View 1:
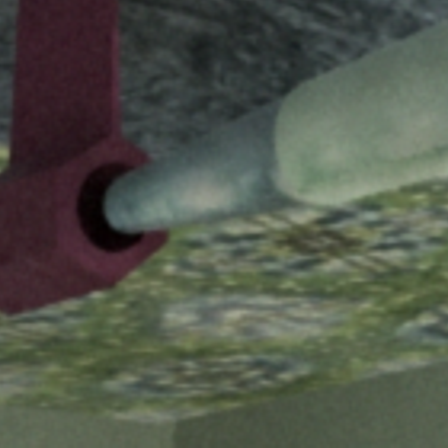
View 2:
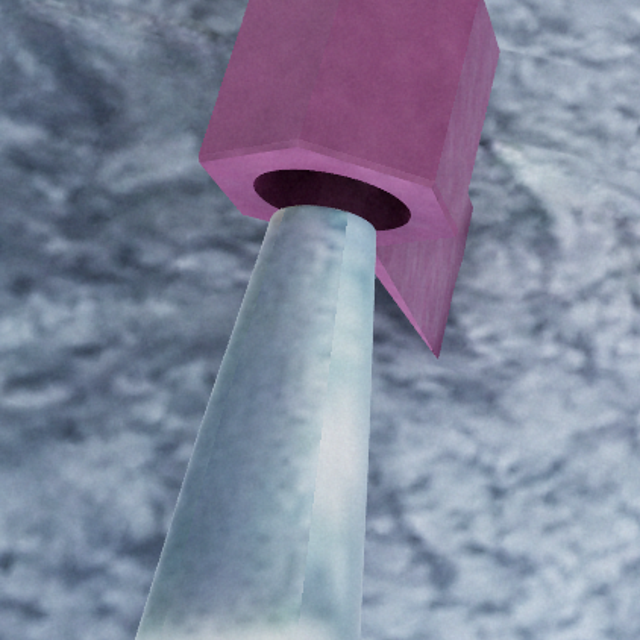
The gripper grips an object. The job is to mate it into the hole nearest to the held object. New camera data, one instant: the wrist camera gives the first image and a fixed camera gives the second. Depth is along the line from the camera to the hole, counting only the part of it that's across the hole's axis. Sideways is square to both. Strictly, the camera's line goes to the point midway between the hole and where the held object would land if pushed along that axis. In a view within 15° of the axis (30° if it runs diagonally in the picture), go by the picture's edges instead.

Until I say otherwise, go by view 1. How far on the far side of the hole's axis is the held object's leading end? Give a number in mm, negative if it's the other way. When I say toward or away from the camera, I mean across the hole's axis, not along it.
0
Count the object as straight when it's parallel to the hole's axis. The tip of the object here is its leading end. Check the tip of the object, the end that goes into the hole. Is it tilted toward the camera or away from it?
Away from it
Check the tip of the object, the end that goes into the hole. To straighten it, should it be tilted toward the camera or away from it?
Toward the camera
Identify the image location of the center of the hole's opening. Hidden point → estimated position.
(115, 206)
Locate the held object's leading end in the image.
(128, 204)
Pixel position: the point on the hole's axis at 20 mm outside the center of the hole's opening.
(230, 171)
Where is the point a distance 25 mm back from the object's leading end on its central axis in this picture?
(265, 162)
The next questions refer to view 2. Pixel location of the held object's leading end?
(325, 223)
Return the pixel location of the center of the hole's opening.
(333, 201)
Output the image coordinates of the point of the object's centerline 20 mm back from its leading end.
(276, 457)
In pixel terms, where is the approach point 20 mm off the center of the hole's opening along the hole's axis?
(270, 432)
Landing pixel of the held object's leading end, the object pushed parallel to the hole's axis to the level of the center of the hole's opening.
(331, 200)
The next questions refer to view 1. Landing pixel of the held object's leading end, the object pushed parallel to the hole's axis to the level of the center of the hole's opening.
(116, 207)
